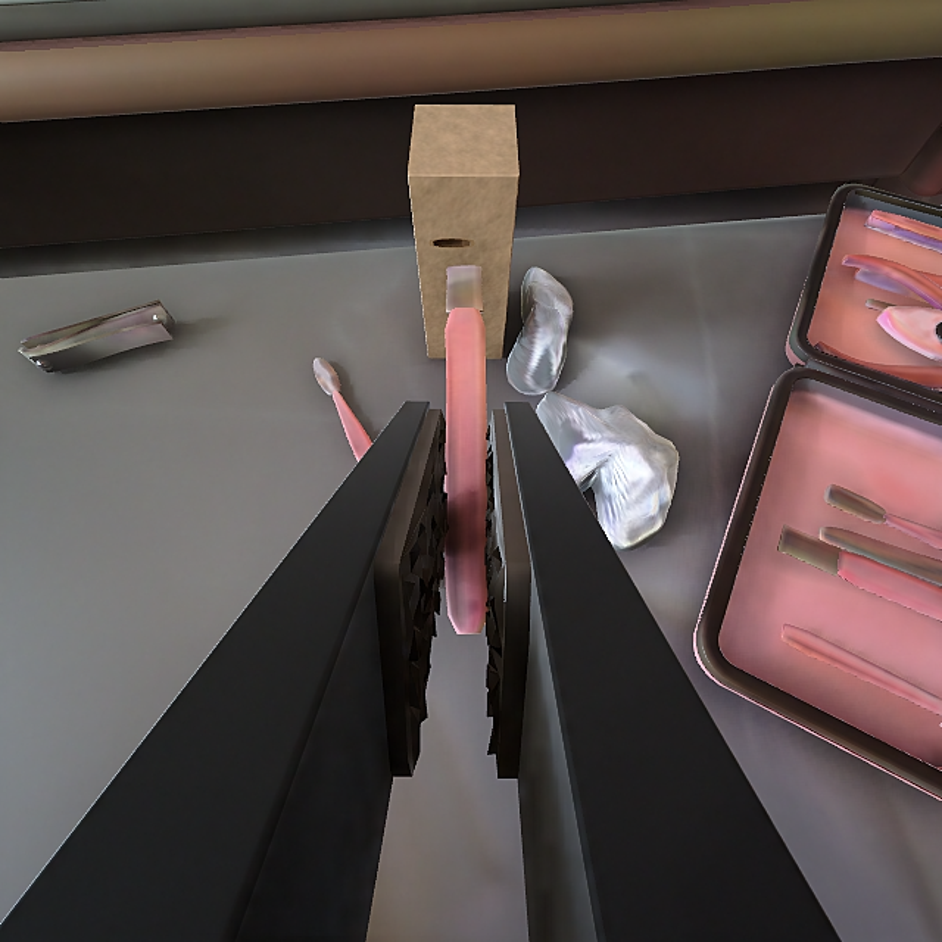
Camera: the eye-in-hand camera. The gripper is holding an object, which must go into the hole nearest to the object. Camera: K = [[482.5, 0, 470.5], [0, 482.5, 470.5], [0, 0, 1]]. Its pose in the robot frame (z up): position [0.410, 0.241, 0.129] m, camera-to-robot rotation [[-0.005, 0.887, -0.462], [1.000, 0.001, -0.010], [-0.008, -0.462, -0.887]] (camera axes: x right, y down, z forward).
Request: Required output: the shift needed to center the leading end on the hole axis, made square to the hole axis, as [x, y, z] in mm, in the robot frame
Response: [0.0, -3.4, -1.7]
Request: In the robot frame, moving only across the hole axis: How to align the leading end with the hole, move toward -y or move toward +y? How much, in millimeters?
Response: 3 mm -y
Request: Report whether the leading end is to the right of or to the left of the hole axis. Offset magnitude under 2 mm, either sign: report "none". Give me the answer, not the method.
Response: right
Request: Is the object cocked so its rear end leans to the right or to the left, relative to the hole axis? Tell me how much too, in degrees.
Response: 1.2° right
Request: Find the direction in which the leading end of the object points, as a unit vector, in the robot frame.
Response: [-1.00, -0.02, 0.00]
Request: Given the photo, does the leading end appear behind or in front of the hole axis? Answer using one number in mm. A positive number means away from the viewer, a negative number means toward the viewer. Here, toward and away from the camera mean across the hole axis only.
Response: -2
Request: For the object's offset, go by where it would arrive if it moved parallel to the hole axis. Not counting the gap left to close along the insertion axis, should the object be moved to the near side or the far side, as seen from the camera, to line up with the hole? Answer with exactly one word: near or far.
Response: far
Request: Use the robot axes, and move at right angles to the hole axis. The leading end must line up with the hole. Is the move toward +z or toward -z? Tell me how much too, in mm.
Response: 2 mm -z
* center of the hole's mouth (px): (451, 243)
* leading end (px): (464, 268)
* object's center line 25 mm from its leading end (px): (465, 345)
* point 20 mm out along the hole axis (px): (450, 298)
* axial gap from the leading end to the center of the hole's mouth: 11 mm
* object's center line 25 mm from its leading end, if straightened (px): (462, 346)
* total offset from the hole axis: 4 mm
